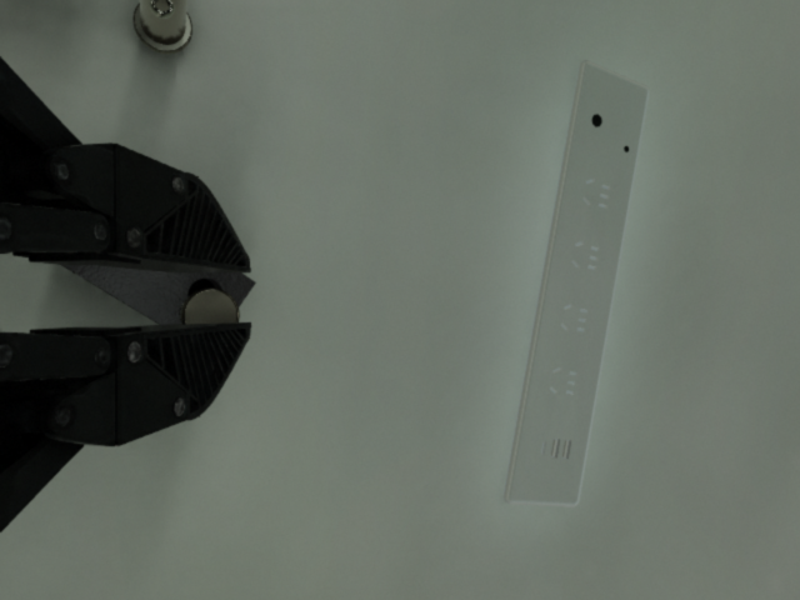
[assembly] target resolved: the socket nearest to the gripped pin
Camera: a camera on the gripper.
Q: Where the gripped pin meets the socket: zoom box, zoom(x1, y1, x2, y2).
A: zoom(110, 260, 240, 390)
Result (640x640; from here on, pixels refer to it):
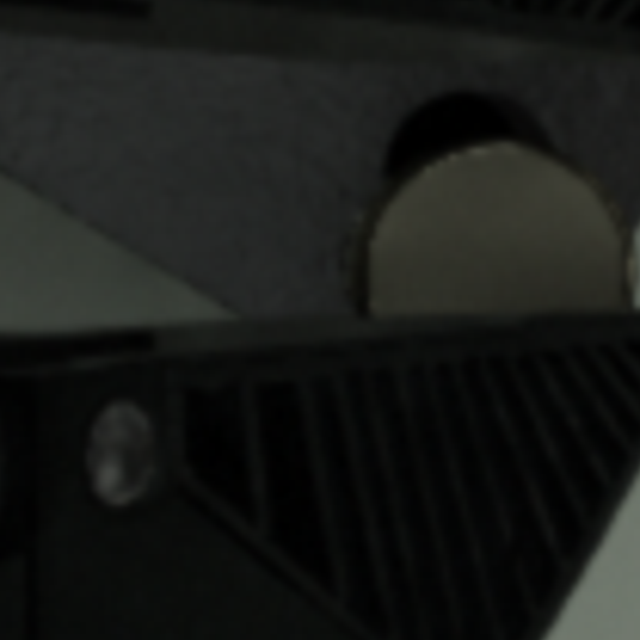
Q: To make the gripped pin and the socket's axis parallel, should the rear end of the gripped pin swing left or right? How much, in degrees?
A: 1° left
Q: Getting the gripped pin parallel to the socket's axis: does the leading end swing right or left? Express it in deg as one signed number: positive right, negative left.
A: 1
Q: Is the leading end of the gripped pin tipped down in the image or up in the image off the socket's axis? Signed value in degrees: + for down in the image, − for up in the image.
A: 3
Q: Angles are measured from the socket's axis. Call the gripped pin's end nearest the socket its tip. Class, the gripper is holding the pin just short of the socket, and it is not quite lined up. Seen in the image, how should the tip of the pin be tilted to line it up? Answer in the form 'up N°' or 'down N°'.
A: up 3°
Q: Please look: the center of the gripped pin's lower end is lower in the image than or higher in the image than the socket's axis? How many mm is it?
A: 7.9 mm lower
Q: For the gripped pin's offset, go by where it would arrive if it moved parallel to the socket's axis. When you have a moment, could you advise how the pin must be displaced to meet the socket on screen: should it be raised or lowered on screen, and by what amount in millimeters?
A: Raised, 7.9 mm
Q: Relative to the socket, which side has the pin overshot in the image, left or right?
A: Left
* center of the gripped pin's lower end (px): (423, 265)
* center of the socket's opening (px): (471, 172)
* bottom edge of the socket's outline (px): (473, 255)
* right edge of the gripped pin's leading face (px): (506, 263)
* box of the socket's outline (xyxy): [384, 90, 557, 254]
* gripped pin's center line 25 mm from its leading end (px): (448, 267)
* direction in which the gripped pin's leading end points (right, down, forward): [-0.40, 0.02, 0.91]
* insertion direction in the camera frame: [-0.38, -0.04, 0.92]
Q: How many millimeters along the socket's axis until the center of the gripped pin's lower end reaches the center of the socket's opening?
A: Hard to tell when looking along the axis: probably 0 to 10 mm. A look from the side would settle it.
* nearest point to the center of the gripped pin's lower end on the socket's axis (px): (474, 173)
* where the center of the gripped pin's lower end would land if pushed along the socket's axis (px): (421, 263)
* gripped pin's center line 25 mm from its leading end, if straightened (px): (441, 286)
